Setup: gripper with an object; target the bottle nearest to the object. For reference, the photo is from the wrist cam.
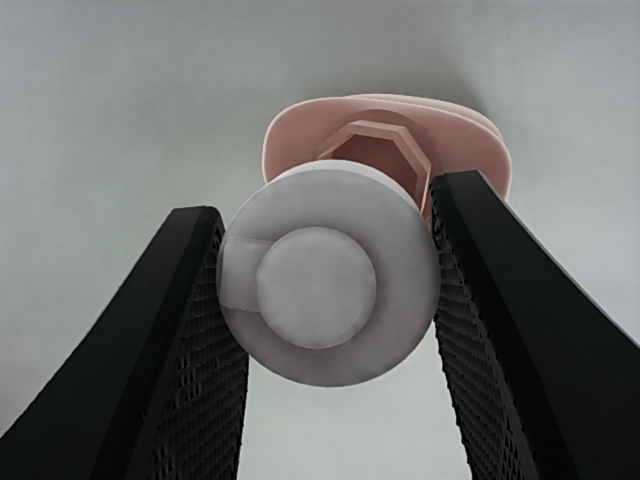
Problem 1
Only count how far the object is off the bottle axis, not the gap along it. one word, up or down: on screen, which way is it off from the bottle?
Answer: down

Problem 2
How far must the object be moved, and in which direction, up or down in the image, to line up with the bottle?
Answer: 6.6 mm up

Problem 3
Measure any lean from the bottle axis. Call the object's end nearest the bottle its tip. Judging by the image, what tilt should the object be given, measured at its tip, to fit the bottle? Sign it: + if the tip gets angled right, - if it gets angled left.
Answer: 8°

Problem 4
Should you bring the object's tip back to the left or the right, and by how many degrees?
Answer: The right, 8°

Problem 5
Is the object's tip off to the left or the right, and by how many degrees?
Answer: The left, 8°

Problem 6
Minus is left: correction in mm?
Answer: 1.4 mm

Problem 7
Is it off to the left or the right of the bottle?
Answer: left
